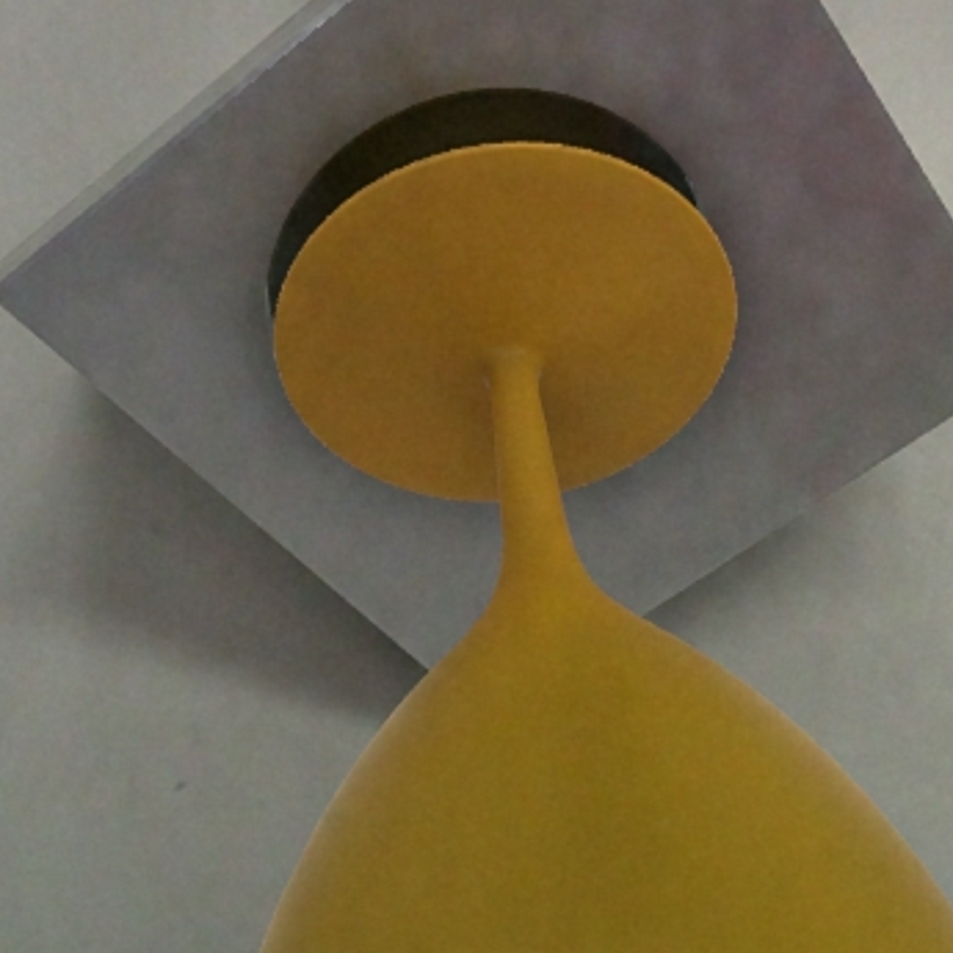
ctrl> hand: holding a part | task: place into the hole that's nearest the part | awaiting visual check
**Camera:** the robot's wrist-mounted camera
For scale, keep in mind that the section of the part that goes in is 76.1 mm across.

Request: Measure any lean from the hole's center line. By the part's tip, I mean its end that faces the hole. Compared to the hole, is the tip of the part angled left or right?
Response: Right.

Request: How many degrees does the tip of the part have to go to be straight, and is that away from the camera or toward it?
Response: 10°, away from the camera
